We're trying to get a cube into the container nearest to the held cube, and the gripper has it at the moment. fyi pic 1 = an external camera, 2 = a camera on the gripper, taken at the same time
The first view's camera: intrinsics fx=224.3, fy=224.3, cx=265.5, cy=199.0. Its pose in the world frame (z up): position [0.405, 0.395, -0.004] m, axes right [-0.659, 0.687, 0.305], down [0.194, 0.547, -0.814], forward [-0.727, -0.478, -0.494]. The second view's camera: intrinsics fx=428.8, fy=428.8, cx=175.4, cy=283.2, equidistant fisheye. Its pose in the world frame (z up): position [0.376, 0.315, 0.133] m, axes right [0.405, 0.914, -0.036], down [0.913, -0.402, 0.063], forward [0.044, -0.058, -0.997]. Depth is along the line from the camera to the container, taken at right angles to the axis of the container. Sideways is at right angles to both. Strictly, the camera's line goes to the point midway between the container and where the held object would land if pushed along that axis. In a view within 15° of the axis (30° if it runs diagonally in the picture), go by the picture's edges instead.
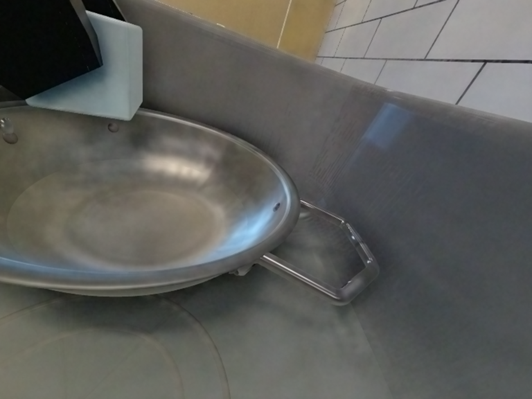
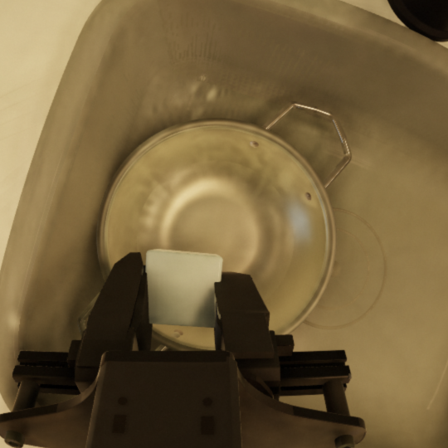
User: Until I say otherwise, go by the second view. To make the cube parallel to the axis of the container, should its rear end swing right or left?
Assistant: right
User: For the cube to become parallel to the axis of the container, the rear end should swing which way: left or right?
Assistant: right
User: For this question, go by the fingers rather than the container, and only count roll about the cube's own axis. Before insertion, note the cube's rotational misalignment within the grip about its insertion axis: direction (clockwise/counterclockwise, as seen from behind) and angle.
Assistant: Clockwise, 5°
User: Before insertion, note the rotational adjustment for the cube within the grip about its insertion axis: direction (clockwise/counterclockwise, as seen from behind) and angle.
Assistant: Counterclockwise, 5°
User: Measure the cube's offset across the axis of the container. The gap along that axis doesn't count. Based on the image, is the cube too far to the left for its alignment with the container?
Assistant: Yes
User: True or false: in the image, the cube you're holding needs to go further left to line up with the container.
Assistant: False
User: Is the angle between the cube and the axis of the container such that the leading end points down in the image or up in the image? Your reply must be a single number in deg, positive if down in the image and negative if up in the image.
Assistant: -3
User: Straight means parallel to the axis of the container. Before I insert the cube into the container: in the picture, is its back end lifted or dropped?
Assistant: Dropped
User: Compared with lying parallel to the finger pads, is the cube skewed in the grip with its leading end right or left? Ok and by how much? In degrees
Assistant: 0°
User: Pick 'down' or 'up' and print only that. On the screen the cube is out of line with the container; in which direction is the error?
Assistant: down
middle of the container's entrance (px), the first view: (157, 154)
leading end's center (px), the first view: (95, 104)
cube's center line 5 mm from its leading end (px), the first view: (93, 87)
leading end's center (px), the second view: (185, 281)
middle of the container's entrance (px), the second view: (217, 236)
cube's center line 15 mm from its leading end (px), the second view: (183, 286)
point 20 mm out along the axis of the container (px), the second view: (221, 233)
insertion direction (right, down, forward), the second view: [0.04, -0.06, 1.00]
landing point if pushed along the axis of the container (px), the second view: (185, 280)
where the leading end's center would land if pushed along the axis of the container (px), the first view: (97, 129)
